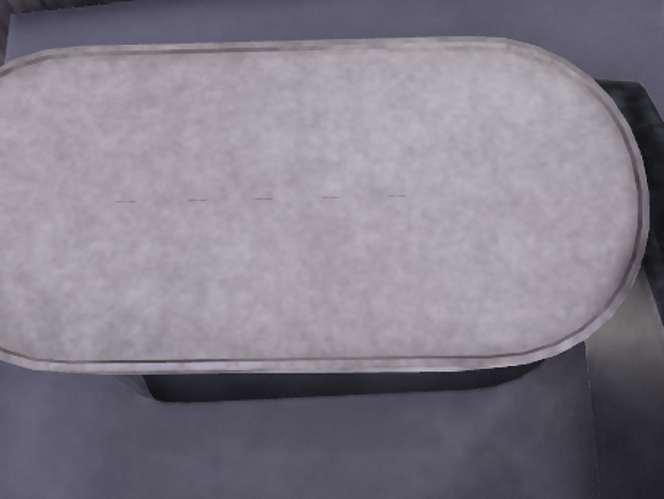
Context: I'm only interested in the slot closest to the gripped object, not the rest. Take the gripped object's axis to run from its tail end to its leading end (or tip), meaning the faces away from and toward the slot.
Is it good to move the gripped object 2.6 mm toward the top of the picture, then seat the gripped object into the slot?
No. Swing the gripped object's tail end 9.1° to the left and 12.2° toward the top of the picture, pivoting on its leading end. Then make that move, and slide it straight in.
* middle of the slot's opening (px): (322, 277)
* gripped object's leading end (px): (293, 244)
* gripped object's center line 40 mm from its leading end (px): (275, 202)
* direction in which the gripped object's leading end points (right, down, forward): [0.05, 0.29, 0.96]
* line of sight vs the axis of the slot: 19.6°
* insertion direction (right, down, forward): [0.22, 0.47, 0.85]
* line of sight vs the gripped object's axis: 6.4°
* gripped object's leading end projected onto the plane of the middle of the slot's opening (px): (327, 295)
